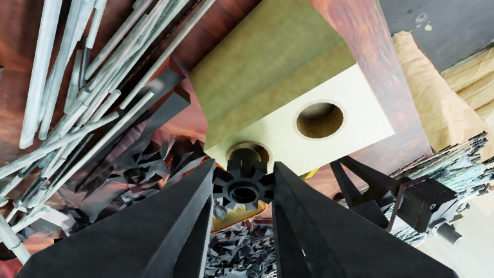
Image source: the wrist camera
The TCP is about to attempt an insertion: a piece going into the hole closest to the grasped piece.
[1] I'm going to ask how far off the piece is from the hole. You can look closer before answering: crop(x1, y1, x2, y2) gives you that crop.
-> crop(200, 100, 320, 220)
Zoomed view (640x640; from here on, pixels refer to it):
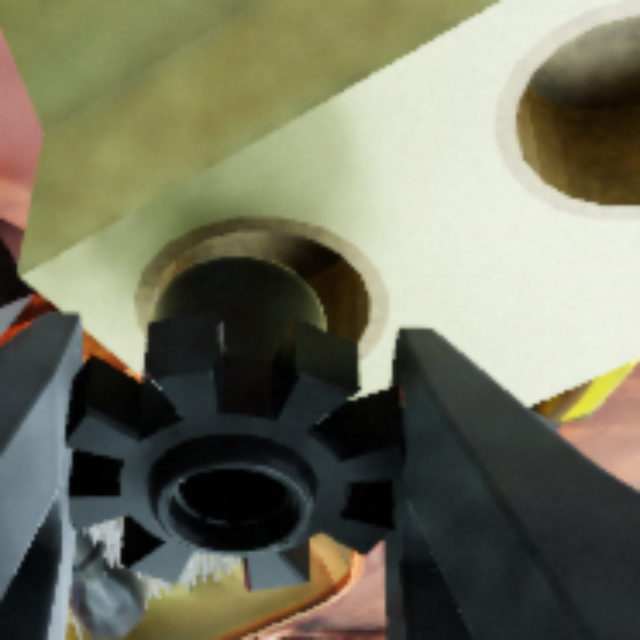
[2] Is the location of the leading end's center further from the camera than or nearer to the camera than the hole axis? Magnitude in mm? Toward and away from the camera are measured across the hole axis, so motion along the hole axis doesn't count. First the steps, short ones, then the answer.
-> Leading end at [238, 311], hole at [261, 309]
Gap along the axis ≈ 2.6 mm
Pushed straight in, it lands at [239, 288]
Its miss has a component of 20.6 px nearer to the camera
Scale that way ≈ 8.45 px/mm
Offset = 20.6 / 8.45 = 2.4 mm
Answer: 2.4 mm nearer
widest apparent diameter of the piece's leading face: 171 px
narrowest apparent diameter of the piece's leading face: 120 px
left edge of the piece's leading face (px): [152, 308]
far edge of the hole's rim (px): [258, 382]
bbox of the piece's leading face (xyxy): [152, 249, 323, 369]
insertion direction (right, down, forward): [0.02, -0.67, 0.74]
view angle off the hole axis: 46°
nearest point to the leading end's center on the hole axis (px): [261, 332]
